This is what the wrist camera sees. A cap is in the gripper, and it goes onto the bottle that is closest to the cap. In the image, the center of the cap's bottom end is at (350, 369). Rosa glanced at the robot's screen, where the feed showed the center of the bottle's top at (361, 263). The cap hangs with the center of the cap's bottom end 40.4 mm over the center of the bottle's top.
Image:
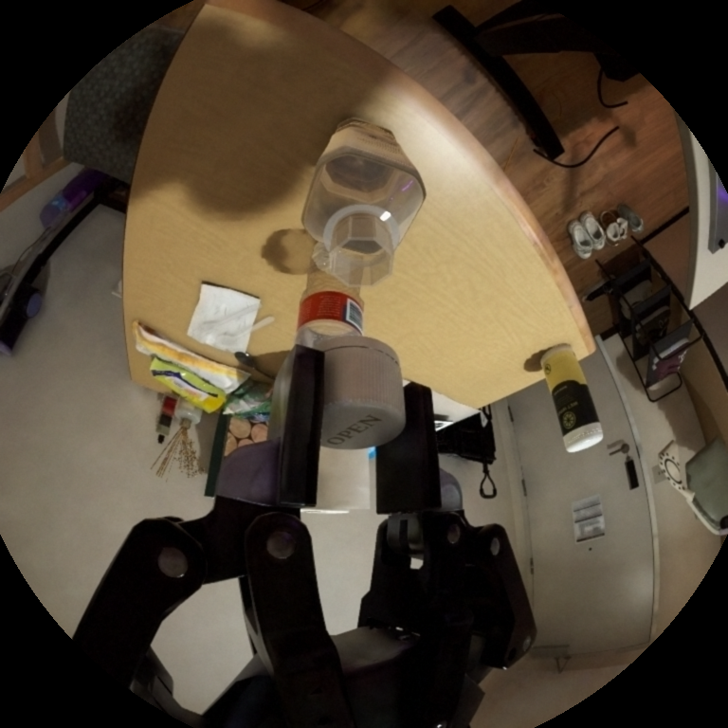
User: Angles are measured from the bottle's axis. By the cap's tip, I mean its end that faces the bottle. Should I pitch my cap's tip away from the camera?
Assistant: No.
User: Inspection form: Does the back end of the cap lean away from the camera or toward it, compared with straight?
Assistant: The back end leans 6° toward the camera.
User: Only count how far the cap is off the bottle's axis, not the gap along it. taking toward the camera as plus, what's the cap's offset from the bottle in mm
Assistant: -10.8 mm
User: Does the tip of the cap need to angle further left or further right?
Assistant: Further right
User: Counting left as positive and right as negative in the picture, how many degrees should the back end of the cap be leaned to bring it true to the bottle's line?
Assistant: 3°
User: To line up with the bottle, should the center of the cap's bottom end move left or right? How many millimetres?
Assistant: 3.4 mm right
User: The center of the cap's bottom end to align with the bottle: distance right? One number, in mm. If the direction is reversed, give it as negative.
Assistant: 3.4
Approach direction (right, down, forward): [-0.01, -0.84, 0.55]
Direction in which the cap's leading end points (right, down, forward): [-0.06, -0.78, 0.63]
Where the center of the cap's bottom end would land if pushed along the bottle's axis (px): (352, 285)
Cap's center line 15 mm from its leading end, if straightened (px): (349, 414)
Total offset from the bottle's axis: 11.4 mm
